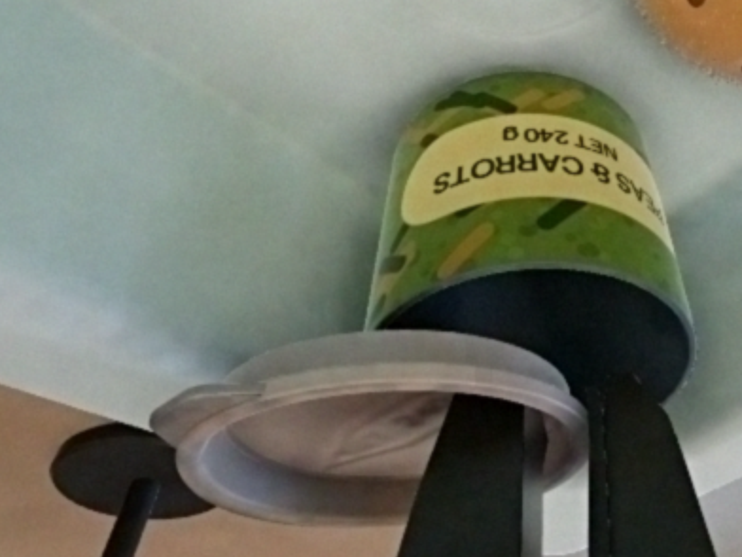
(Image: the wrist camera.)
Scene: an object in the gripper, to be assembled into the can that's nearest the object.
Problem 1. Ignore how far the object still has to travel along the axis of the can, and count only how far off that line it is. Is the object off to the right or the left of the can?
It's off to the left.
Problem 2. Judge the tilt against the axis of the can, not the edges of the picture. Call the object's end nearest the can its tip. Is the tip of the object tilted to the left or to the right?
The tip is tilted to the left.
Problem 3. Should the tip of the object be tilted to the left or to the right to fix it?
The tip should be tilted to the right.
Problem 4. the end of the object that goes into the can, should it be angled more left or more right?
right
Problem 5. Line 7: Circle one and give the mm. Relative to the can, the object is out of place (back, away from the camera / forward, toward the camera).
Forward, toward the camera, 3 mm
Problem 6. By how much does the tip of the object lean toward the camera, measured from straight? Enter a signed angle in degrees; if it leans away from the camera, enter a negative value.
8°
